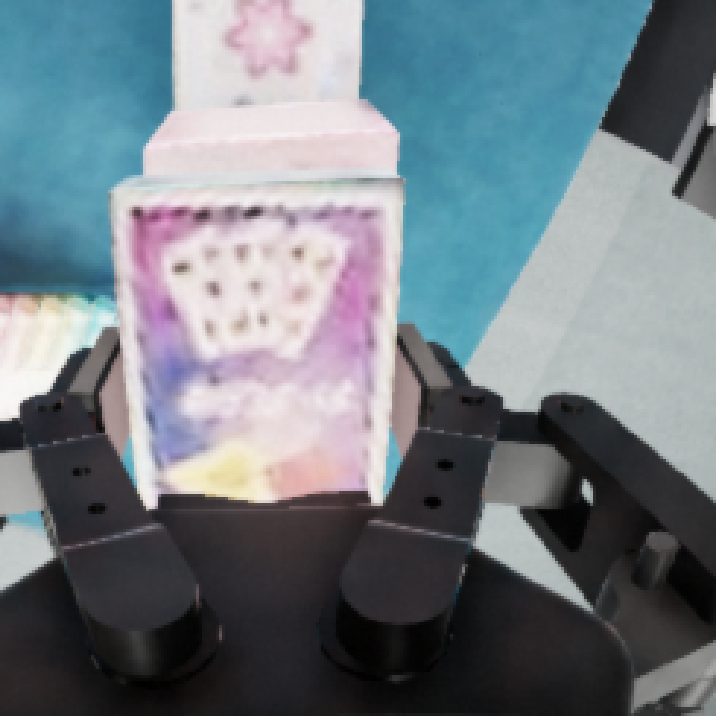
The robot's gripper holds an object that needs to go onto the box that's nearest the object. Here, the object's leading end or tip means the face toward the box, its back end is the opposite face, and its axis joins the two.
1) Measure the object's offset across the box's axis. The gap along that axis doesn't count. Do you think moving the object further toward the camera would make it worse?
No
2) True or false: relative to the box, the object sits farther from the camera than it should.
True
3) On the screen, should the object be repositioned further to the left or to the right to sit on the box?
It should be repositioned further to the right.
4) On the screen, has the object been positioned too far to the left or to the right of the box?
It has been positioned too far to the left.
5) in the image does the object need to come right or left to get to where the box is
right
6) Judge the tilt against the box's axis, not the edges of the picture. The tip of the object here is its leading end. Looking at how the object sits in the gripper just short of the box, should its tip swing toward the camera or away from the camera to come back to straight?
Its tip should swing 8° toward the camera.
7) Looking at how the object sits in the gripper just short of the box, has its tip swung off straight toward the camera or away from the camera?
Its tip has swung 8° away from the camera.
